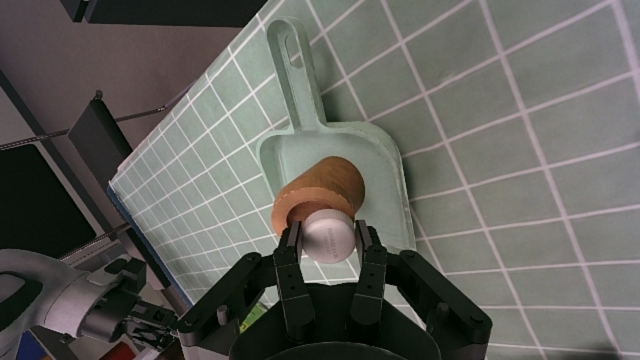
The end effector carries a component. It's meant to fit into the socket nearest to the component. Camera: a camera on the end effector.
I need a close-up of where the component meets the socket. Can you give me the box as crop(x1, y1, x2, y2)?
crop(250, 130, 420, 300)
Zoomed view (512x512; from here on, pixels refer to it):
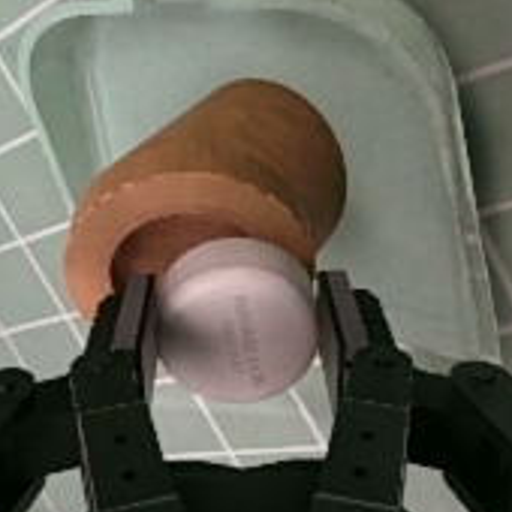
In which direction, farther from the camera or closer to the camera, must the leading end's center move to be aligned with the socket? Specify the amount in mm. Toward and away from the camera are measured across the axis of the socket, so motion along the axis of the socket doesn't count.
Closer, 4 mm
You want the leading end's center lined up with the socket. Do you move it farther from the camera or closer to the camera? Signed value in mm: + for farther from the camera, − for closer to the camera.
-4
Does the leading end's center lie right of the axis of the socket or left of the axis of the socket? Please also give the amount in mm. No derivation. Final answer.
Right, 12 mm
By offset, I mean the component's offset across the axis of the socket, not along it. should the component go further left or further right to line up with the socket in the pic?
further left
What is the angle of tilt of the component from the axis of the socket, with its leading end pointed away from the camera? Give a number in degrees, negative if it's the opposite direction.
8
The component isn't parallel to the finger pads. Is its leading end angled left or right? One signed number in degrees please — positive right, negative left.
0
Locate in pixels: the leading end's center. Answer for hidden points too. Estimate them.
[236, 304]
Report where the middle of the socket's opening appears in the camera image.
[189, 277]
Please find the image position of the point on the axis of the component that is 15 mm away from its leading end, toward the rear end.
[237, 340]
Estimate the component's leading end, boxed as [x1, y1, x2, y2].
[157, 236, 314, 367]
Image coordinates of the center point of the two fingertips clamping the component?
[238, 314]
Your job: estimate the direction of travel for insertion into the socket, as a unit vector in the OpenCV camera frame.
[0.00, -0.55, 0.84]
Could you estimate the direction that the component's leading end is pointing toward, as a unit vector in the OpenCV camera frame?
[0.00, -0.42, 0.91]
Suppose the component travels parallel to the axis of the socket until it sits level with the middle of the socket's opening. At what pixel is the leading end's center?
[235, 288]
